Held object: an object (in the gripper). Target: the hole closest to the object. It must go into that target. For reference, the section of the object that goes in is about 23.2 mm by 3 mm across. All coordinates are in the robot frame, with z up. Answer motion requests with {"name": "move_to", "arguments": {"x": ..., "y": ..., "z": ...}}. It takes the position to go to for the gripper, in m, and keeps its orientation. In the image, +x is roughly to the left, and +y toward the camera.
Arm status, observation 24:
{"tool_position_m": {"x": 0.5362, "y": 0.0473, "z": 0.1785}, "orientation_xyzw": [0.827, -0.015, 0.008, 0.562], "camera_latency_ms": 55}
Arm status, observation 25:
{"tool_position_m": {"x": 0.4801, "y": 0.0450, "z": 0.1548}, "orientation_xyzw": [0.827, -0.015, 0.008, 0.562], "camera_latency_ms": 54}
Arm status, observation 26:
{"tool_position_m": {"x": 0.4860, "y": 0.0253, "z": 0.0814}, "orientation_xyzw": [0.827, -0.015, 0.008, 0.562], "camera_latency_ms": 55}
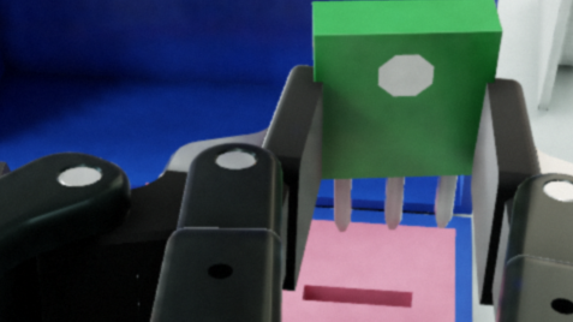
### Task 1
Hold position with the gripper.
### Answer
{"name": "move_to", "arguments": {"x": 0.4860, "y": 0.0253, "z": 0.0814}}
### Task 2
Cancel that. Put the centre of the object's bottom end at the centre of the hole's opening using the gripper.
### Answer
{"name": "move_to", "arguments": {"x": 0.4930, "y": 0.0230, "z": 0.0516}}
